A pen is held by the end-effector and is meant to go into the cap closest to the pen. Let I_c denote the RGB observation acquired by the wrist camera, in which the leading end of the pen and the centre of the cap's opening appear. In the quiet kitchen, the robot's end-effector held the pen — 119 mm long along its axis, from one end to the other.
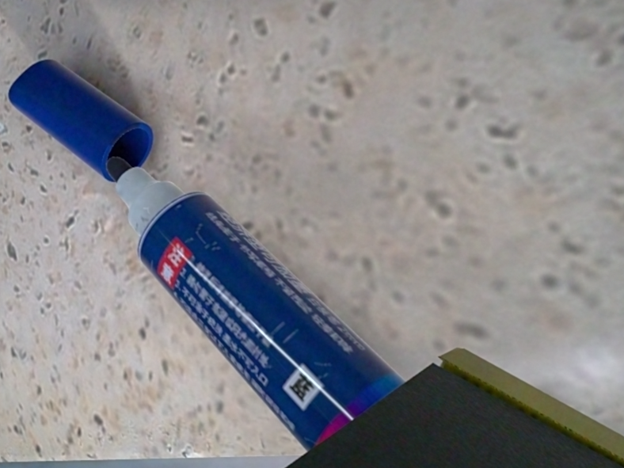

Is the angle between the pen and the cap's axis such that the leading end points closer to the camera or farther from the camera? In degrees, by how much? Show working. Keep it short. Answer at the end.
If it were straight, the pen would be seen about 55° from end-on
It's seen about 51° from end-on
Its rear end leans 55 - 51 = 4° closer to the camera, so its leading end points farther from the camera
So: 4 degrees farther
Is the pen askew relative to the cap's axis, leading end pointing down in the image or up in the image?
Up
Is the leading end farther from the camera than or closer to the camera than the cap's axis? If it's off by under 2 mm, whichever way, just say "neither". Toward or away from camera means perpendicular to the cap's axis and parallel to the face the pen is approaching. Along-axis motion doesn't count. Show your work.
Leading end at (110, 160), cap at (128, 153)
Gap along the axis ≈ 3.8 mm
Pushed straight in, it lands at (98, 151)
Its miss has a component of 25.2 px closer to the camera
Scale that way ≈ 2.68 px/mm
Offset = 25.2 / 2.68 = 9.4 mm
So: Closer
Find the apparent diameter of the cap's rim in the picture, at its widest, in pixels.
55
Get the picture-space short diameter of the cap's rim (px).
32
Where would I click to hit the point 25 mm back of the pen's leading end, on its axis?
(180, 233)
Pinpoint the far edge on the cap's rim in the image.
(140, 162)
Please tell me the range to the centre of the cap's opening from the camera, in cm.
16.5 cm
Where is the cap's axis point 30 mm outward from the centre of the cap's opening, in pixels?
(226, 225)
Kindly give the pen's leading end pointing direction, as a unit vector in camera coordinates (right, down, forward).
[-0.63, -0.60, 0.50]
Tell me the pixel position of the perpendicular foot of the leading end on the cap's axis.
(140, 161)
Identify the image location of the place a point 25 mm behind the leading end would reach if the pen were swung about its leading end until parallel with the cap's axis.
(194, 224)
